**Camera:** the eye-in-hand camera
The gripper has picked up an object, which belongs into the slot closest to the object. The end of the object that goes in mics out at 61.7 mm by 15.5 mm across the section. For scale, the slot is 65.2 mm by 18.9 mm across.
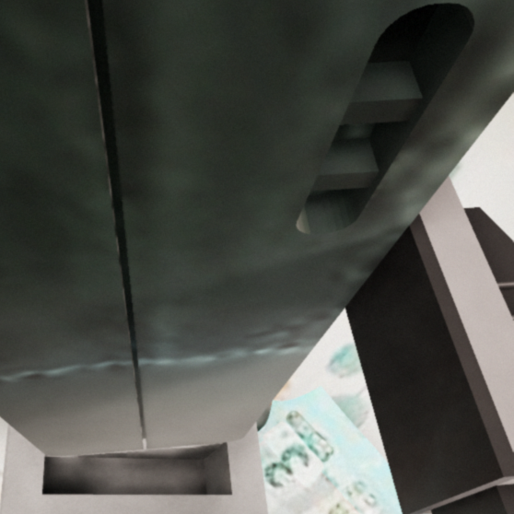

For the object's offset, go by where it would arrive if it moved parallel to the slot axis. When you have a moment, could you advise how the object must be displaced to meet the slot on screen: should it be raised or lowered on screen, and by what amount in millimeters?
Lowered, 9 mm
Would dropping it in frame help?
Yes
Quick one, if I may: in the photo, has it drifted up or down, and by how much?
Up, 9 mm
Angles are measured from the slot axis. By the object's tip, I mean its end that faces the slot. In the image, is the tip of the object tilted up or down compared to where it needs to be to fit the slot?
up
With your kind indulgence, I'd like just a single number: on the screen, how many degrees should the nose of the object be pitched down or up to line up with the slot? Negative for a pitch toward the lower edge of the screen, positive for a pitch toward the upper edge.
-5.9°
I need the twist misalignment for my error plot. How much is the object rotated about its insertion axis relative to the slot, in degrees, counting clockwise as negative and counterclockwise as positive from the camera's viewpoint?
3.1°
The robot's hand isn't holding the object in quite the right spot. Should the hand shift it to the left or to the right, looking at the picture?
It should shift it to the right.
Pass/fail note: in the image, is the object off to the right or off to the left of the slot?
Off to the left
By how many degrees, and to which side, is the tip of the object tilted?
13.0° to the right
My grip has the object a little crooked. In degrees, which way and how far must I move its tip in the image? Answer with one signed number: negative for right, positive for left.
13.0°
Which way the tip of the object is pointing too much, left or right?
It points too much to the right.
